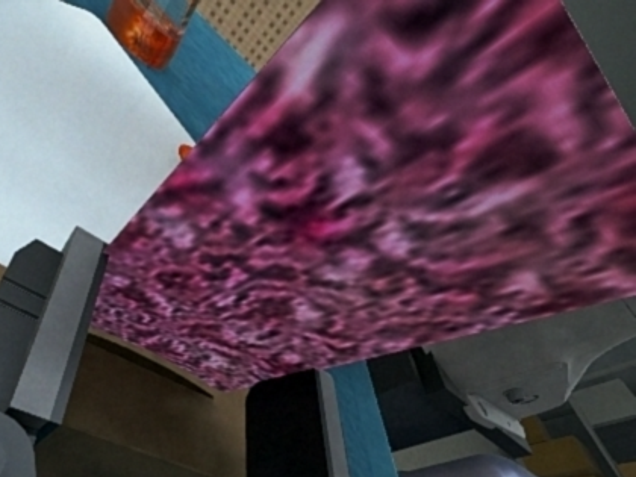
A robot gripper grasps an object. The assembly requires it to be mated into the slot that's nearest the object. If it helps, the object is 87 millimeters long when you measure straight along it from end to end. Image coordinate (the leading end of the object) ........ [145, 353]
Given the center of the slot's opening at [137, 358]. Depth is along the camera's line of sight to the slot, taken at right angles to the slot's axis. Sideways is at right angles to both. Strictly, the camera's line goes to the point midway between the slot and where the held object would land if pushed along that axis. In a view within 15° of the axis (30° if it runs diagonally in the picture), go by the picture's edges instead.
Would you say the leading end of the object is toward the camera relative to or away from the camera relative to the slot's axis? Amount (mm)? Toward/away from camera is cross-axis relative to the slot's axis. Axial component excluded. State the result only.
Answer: away, 0.2 mm
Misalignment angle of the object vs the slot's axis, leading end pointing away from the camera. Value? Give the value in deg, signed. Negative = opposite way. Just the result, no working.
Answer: 15
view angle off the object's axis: 32°
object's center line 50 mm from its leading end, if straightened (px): [293, 227]
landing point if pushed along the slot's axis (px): [138, 358]
